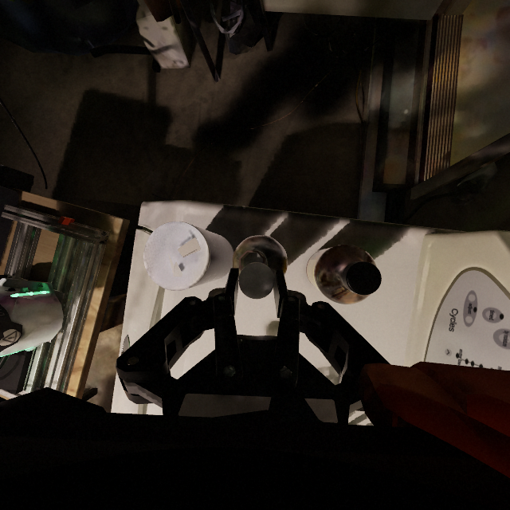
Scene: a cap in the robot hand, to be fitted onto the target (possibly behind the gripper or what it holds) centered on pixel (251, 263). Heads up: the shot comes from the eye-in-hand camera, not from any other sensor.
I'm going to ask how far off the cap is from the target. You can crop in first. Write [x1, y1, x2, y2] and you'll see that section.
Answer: [190, 240, 300, 350]
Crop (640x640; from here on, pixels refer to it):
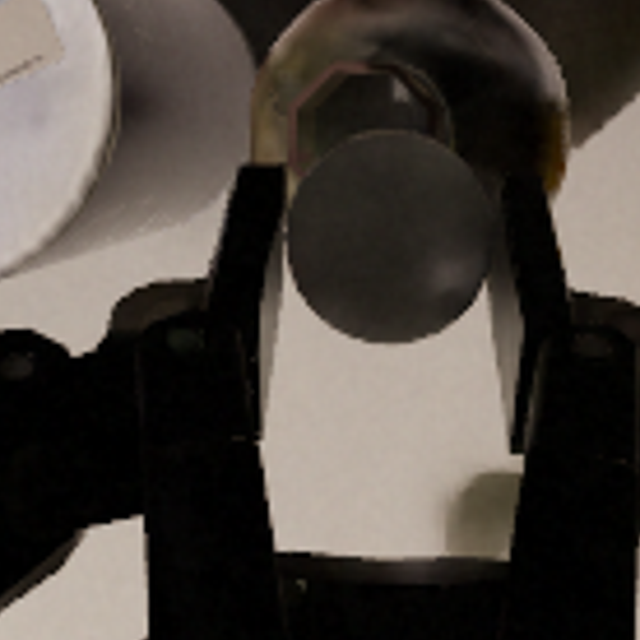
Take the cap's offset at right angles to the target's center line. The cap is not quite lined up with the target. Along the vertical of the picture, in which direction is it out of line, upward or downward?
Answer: Downward
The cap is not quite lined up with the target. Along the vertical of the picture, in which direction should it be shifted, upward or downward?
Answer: Upward
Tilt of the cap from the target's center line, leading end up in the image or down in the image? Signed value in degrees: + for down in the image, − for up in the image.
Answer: 0
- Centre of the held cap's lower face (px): x=387, y=228
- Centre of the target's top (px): x=361, y=136
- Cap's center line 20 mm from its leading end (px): x=392, y=240
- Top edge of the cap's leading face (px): x=387, y=127
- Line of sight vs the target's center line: 8°
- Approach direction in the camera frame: [0.13, 0.02, 0.99]
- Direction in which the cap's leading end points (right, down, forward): [-0.03, 0.02, 1.00]
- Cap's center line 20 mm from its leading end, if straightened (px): x=369, y=240
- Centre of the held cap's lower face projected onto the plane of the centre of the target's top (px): x=392, y=224
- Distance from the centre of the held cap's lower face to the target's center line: 14.8 mm
